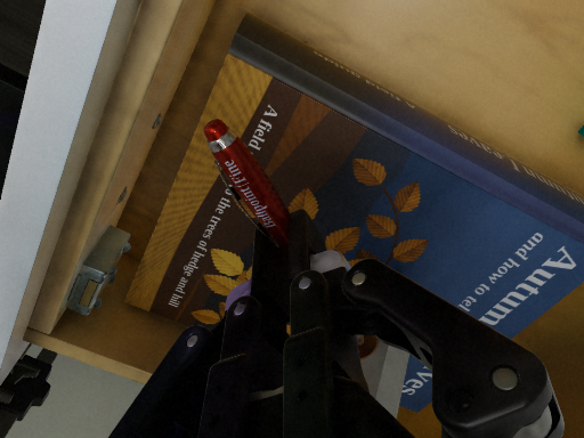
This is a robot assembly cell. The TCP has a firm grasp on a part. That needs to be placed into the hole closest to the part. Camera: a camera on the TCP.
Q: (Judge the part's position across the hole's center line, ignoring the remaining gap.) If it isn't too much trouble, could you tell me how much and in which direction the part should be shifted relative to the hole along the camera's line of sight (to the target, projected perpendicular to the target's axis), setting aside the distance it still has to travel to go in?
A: 1.8 mm away from the camera
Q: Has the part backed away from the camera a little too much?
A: No
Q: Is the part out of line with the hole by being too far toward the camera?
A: Yes
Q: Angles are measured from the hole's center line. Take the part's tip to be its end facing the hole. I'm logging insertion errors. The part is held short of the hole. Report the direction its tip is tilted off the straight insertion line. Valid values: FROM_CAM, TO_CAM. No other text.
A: FROM_CAM
